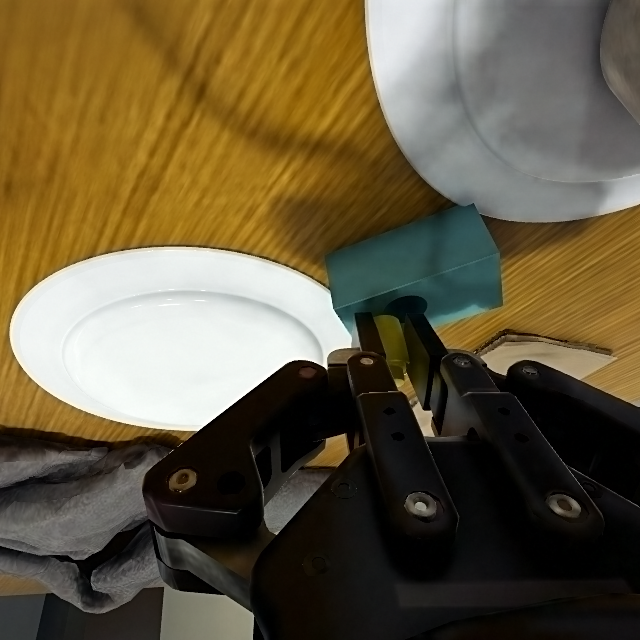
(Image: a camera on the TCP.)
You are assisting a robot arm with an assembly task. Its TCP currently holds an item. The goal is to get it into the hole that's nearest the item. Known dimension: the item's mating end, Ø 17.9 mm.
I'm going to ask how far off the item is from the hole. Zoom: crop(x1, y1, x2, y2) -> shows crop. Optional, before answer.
crop(300, 260, 450, 410)
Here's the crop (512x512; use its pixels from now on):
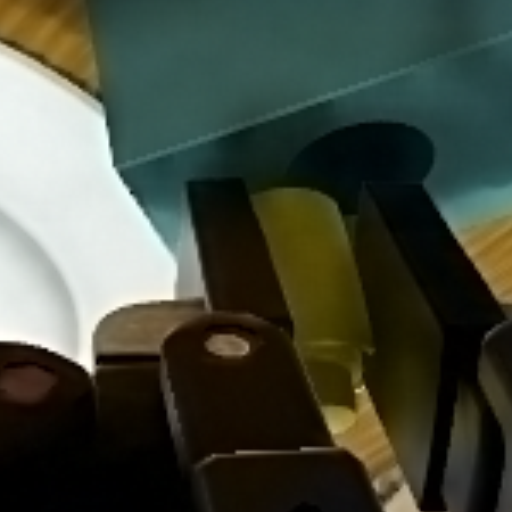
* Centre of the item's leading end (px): (277, 220)
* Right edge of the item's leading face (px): (338, 207)
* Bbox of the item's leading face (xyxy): [214, 186, 339, 252]
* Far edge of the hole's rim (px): (368, 212)
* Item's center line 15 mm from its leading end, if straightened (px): (302, 323)
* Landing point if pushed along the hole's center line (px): (272, 202)

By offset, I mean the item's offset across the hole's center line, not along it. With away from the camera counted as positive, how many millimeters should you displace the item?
-1.7 mm

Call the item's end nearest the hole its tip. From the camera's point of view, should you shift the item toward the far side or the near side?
The near side

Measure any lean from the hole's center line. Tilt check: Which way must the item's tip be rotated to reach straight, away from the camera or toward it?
The tip must be rotated 4° away from the camera.

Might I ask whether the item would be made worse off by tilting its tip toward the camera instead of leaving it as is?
Yes

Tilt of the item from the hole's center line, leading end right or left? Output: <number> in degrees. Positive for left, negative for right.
-3

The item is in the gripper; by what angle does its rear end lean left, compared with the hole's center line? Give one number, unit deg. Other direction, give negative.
3
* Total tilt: 5 deg
